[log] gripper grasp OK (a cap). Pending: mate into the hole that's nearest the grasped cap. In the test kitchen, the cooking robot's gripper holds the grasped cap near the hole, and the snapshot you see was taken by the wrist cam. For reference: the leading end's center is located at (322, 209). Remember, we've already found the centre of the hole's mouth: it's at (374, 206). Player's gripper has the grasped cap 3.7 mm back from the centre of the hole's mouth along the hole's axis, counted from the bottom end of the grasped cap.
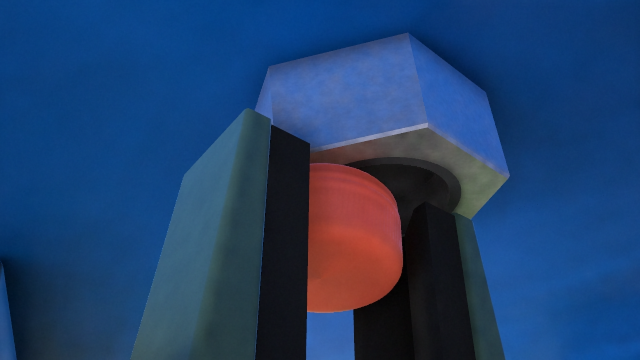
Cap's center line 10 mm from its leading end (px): (321, 254)
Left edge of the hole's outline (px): (299, 216)
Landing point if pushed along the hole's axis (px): (321, 192)
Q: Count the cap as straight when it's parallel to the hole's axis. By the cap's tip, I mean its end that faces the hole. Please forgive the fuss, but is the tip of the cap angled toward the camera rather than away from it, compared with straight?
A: No
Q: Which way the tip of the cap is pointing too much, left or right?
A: It points too much to the right.
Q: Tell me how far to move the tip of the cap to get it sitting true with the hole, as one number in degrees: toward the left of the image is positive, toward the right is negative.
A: 6°
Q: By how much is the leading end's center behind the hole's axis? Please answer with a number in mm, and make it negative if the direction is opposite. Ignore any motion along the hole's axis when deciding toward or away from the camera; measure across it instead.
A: -8.1
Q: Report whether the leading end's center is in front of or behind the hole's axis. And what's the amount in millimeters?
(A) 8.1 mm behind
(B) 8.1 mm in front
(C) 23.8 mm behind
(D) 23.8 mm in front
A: B
